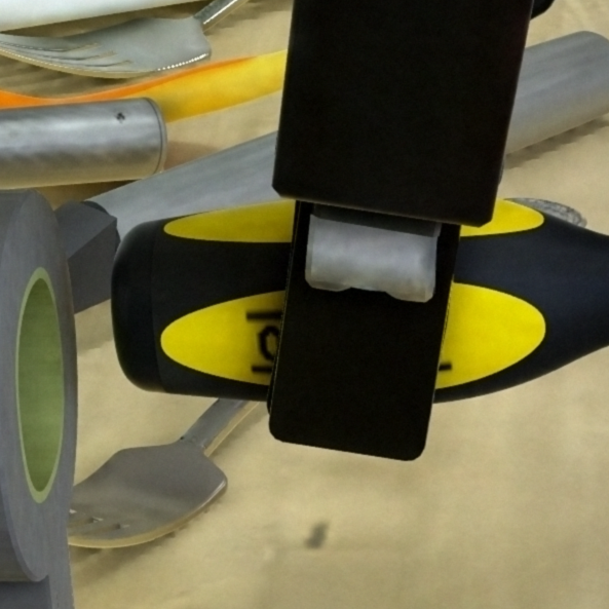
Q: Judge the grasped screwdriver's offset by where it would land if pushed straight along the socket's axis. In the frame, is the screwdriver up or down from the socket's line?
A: It's up from the line in the frame.
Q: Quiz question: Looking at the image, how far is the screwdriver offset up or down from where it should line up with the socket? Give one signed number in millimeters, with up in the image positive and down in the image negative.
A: +10 mm
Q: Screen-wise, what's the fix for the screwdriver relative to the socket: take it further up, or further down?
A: Take it further down on the screen.
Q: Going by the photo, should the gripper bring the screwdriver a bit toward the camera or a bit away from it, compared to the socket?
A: A bit toward the camera, 9 mm.
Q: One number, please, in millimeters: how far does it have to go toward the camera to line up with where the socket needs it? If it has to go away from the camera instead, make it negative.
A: +9 mm
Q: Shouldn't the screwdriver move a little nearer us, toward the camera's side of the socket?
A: Yes
